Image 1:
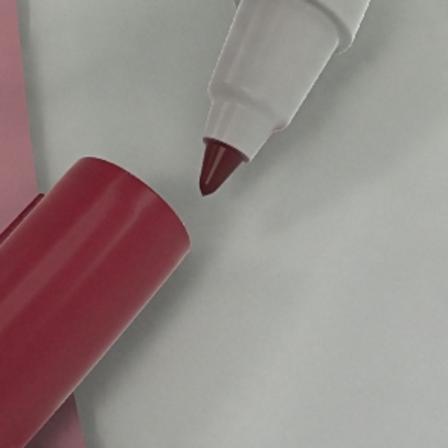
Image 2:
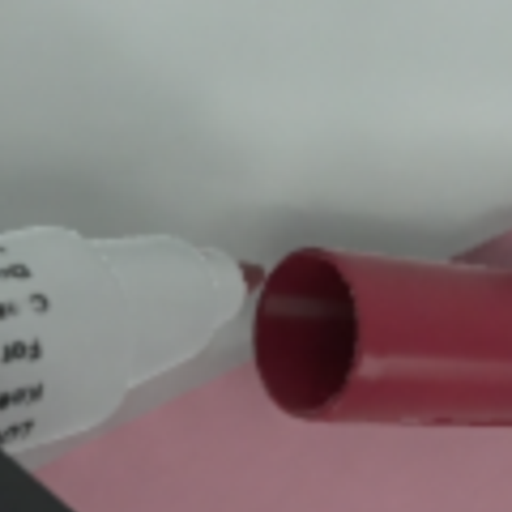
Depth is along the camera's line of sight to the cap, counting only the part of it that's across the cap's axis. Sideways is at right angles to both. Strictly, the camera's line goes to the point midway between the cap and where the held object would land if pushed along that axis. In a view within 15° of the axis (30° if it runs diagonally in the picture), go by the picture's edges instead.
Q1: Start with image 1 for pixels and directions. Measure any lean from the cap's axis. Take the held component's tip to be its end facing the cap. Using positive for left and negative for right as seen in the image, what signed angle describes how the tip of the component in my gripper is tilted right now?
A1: -11.0°

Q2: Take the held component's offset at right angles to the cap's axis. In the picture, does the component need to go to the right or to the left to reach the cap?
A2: It needs to go to the left.

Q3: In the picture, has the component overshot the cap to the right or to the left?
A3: It has overshot to the right.

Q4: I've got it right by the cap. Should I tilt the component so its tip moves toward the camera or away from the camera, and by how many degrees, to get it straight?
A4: Tip toward the camera, 13.0°
